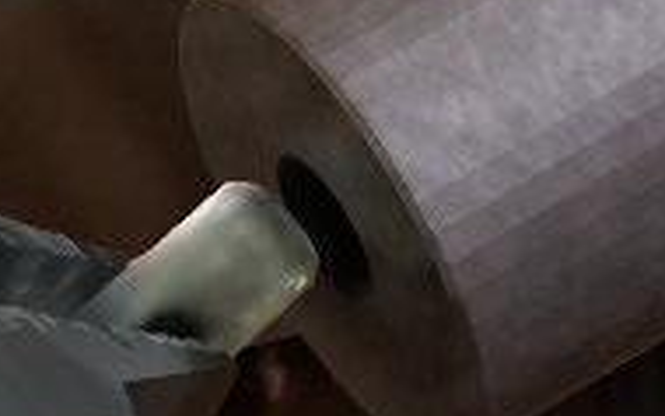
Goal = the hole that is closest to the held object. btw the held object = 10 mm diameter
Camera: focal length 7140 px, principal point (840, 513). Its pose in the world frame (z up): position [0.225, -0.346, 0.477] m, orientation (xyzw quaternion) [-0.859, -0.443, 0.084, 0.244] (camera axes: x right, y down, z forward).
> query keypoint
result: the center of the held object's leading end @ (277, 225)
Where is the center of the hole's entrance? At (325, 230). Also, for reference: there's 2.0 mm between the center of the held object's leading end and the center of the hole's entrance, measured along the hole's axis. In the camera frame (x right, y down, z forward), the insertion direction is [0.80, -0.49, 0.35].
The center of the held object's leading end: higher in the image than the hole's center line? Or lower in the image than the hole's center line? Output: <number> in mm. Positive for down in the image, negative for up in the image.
-1.8
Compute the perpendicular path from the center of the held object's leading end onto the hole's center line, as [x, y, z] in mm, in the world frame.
[2.7, 0.0, 1.3]
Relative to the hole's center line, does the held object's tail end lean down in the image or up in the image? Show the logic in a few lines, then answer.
Leading end at (277, 225)
10 mm back along its center line: (171, 321)
If it were straight, that would be at (153, 297)
The difference has a component of 29.7 px down in the image
At about 15.03 px/mm, that's 29.7 / 15.03 = 2.0 mm
Its tail end leans asin(2.0 / 10) = 12° that way, so its leading end points up in the image
=> Down
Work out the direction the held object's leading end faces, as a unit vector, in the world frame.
[-0.18, 0.98, 0.08]
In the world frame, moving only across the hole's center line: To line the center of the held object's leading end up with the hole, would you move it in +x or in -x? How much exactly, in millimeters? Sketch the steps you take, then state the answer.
Move down in the image ≈ 1.8 mm, along [0.89, 0.00, -0.45]
Move away from the camera ≈ -2.3 mm, along [-0.45, 0.00, -0.89]
x: 1.8 × 0.89 + -2.3 × -0.45 = 2.6 mm
=> +x, 2.6 mm
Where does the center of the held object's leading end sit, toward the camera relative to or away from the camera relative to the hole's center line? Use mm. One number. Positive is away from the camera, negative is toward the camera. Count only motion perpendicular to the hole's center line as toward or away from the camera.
2.3
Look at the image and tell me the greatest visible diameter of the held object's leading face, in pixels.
132 px
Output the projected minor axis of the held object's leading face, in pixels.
40 px
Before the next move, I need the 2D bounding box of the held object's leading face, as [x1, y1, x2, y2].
[230, 175, 325, 276]
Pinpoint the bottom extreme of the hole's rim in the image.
(367, 304)
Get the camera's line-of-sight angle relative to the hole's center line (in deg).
72°
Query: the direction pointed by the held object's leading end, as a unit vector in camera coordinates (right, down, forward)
[0.68, -0.65, 0.34]
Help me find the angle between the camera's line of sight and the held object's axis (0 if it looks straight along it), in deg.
72°
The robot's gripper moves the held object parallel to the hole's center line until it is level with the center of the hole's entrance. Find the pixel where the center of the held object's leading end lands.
(302, 212)
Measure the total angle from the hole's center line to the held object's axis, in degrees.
11°
